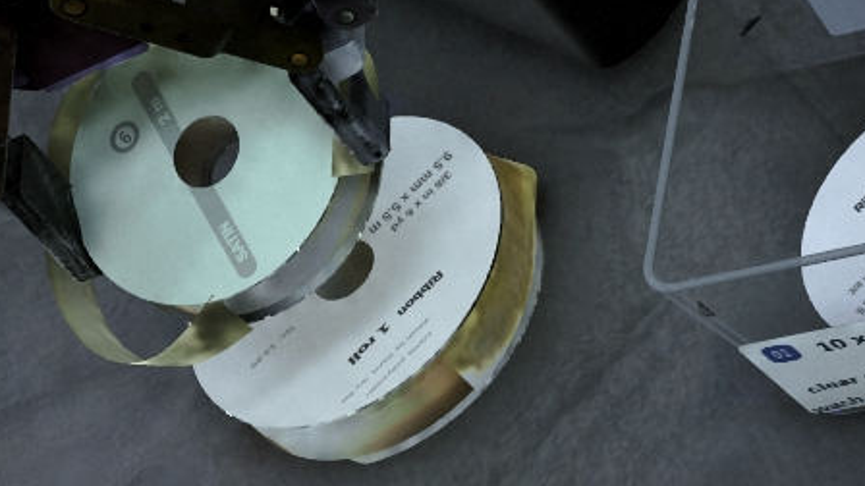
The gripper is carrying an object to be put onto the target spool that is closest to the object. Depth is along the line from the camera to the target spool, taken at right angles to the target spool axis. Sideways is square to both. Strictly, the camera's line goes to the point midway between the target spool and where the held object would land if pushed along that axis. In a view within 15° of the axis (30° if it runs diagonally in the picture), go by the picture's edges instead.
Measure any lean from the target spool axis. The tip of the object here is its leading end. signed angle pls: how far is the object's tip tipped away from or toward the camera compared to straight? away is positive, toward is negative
+16.0°

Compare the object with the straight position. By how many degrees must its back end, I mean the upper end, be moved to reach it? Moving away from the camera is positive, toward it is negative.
+16.0°

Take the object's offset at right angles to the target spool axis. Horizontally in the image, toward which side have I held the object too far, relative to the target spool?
The left.

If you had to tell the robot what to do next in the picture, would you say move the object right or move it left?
I'd say move it right.

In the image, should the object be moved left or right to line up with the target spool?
Right
